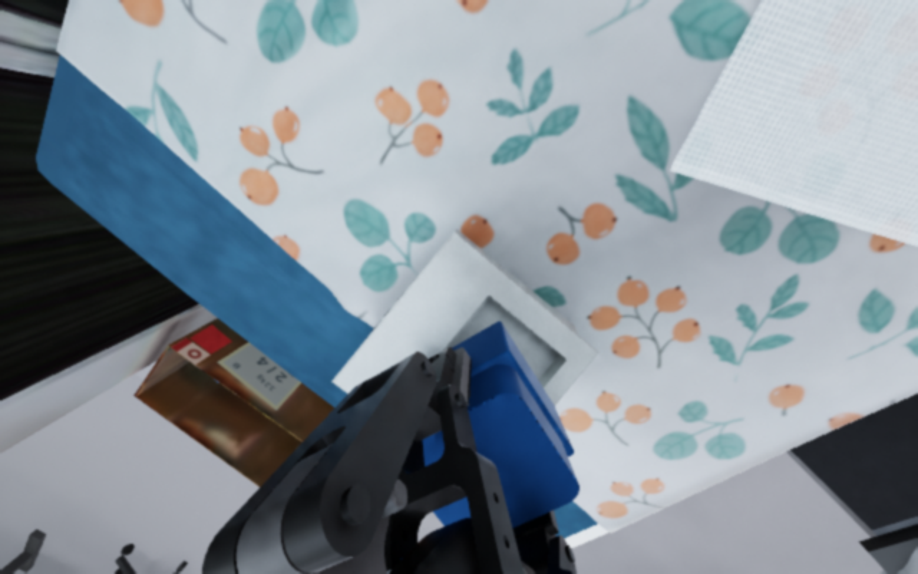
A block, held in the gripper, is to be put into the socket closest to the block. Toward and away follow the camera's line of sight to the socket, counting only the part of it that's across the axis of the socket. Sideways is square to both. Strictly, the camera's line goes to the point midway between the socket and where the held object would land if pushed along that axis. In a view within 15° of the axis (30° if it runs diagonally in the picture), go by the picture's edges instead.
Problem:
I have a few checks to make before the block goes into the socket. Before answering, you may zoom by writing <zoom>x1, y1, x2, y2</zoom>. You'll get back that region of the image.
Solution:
<zoom>320, 284, 610, 574</zoom>
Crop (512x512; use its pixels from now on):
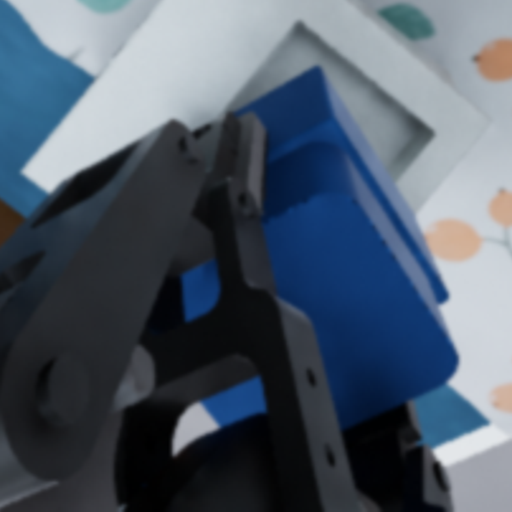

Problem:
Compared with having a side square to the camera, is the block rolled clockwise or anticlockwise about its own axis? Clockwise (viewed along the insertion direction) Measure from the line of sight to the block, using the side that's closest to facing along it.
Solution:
Anticlockwise

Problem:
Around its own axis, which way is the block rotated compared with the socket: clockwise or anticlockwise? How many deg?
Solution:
Clockwise, 18°

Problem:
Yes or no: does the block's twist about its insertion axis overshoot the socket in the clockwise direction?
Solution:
Yes

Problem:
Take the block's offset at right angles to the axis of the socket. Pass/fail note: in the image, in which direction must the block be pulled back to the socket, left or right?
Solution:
Right

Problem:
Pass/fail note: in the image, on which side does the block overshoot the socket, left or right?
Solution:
Left

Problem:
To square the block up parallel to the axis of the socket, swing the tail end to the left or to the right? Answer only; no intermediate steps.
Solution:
Right

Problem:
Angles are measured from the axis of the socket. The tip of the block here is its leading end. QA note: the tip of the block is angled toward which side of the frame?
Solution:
Right

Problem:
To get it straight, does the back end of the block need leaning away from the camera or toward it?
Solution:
Toward the camera

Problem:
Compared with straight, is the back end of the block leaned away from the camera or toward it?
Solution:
Away from the camera

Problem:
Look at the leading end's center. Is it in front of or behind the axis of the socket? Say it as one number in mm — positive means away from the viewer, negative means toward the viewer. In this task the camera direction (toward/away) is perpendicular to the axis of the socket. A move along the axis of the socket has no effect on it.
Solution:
4.4

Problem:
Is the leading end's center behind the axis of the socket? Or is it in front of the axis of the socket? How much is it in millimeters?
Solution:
Behind, 4.4 mm

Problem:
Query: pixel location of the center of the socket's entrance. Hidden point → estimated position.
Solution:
[309, 148]

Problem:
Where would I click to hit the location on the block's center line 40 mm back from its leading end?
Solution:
[290, 275]

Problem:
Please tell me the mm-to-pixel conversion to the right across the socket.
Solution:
2.9

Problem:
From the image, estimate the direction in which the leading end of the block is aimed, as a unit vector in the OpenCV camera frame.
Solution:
[0.03, -0.26, 0.97]

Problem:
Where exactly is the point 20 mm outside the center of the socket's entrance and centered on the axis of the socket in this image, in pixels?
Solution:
[321, 170]

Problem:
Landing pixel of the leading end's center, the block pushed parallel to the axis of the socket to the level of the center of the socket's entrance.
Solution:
[280, 175]
